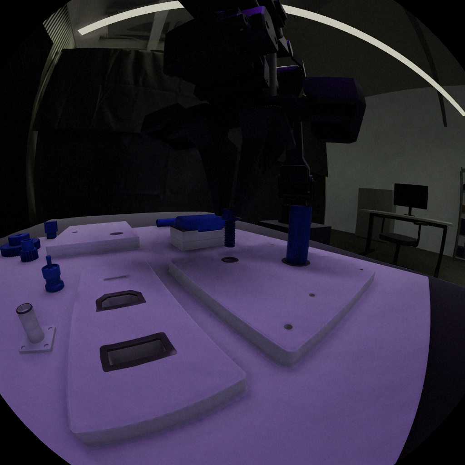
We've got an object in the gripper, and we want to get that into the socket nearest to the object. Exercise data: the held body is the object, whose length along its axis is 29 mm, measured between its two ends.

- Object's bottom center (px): [229, 246]
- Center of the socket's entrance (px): [230, 259]
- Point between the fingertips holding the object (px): [231, 217]
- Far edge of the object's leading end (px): [229, 245]
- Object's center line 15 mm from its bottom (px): [230, 227]
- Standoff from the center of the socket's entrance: 8 mm
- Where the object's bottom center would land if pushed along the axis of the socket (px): [229, 255]
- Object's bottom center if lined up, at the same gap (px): [230, 249]
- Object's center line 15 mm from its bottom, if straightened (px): [229, 227]
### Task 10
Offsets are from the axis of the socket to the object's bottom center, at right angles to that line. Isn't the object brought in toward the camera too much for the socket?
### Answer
No
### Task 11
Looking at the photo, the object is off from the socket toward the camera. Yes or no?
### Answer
No
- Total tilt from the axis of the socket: 2°
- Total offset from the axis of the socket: 9 mm
